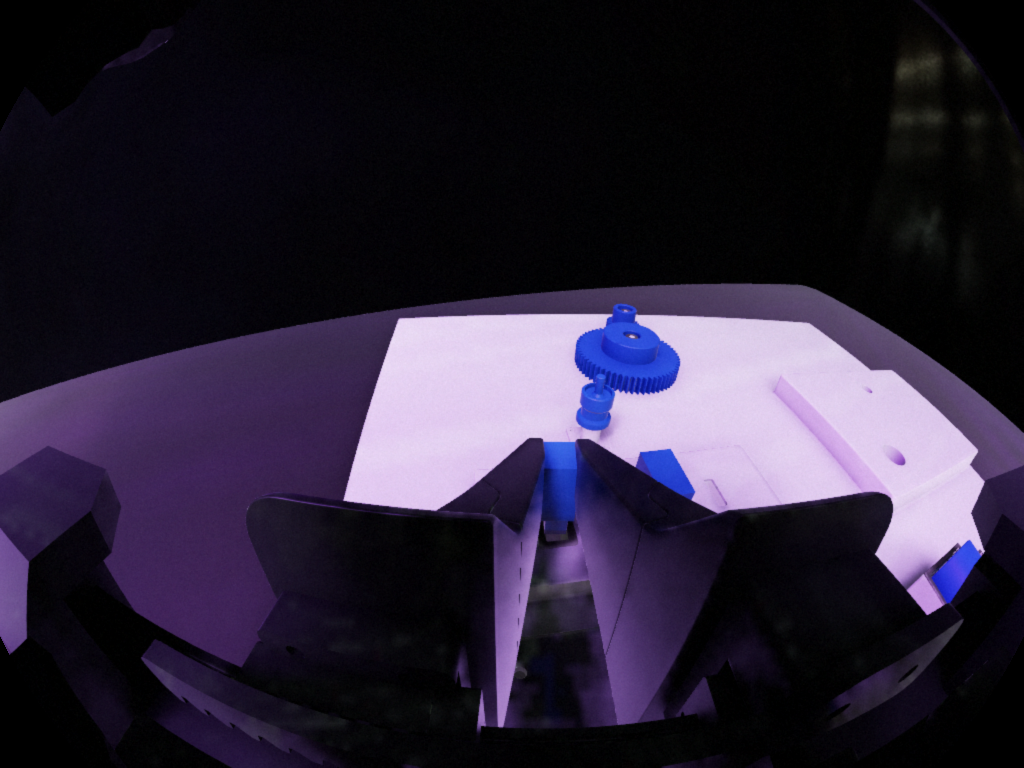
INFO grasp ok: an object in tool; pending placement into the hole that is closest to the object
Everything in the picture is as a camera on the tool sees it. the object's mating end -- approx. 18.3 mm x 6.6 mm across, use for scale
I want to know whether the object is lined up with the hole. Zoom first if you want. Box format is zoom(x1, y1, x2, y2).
zoom(480, 410, 680, 610)
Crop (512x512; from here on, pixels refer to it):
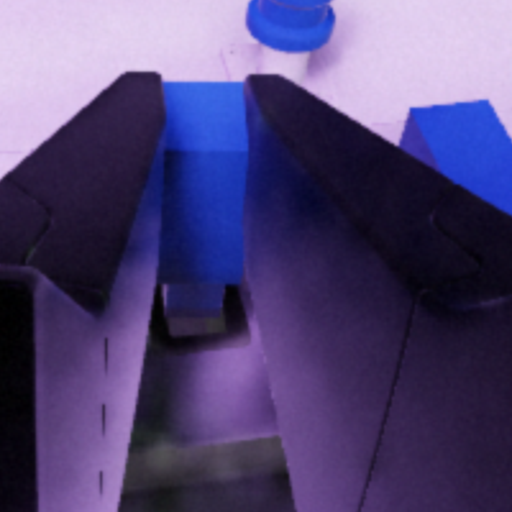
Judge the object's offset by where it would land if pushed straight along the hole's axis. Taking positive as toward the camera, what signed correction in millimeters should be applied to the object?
-2.0 mm
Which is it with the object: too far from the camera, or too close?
Too close to the camera, 2.0 mm.
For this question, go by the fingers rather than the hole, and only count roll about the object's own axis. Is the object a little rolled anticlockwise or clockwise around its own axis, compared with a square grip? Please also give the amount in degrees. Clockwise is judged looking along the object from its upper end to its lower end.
Anticlockwise, 1 degree
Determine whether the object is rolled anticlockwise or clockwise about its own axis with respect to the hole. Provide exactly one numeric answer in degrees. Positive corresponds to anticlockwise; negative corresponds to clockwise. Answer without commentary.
-8
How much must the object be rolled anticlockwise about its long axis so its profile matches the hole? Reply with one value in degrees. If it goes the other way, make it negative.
8
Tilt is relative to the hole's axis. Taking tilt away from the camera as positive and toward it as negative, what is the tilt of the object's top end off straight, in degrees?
-5°
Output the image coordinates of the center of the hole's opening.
(186, 273)
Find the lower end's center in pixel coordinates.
(189, 255)
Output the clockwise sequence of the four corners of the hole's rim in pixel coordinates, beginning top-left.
(145, 219), (200, 215), (230, 331), (170, 338)
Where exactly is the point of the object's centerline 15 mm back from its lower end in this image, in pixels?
(198, 180)
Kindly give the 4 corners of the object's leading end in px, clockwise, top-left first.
(161, 196), (212, 196), (219, 318), (163, 318)
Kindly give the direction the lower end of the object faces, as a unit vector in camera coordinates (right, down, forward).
[0.01, 0.79, 0.61]
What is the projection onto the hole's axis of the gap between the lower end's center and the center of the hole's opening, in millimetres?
6.3 mm
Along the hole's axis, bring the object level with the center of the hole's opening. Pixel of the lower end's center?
(184, 285)
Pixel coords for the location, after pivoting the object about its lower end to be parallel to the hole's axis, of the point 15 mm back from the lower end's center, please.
(202, 172)
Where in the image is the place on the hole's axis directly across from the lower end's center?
(191, 243)
